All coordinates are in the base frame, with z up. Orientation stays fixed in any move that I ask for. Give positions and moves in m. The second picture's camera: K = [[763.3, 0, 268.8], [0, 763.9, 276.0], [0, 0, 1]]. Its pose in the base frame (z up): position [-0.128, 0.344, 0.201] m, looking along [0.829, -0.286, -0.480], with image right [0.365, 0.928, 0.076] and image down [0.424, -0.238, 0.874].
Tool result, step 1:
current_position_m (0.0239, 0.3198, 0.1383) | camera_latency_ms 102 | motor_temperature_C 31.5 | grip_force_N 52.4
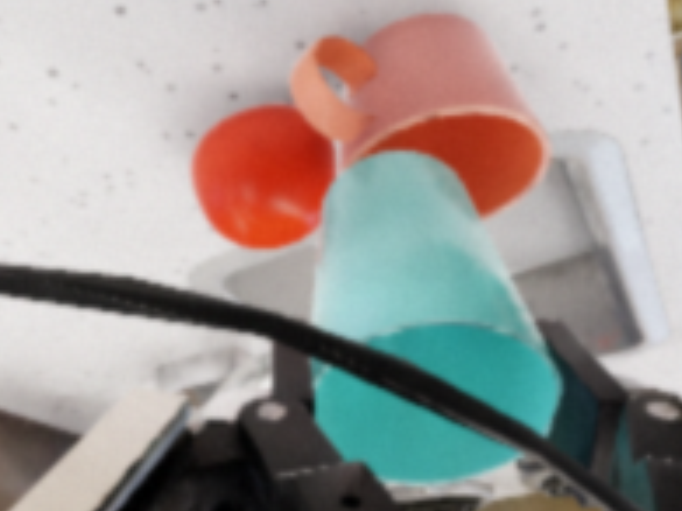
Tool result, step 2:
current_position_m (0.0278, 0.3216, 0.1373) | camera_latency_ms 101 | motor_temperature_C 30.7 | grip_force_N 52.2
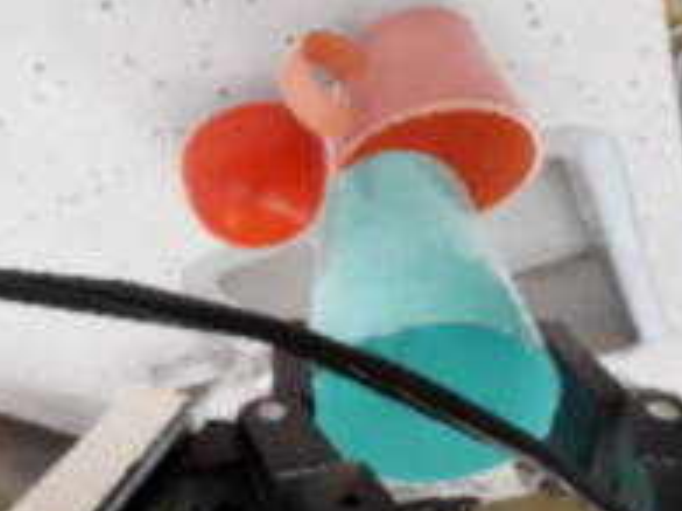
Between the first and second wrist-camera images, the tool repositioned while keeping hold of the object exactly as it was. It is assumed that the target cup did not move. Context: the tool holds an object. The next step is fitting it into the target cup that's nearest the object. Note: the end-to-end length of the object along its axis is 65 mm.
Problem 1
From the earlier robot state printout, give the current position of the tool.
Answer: (0.0278, 0.3216, 0.1373)

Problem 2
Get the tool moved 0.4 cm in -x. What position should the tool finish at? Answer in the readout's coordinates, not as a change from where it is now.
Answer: (0.0238, 0.3216, 0.1373)

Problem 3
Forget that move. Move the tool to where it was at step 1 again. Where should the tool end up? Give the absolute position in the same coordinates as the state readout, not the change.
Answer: (0.0239, 0.3198, 0.1383)
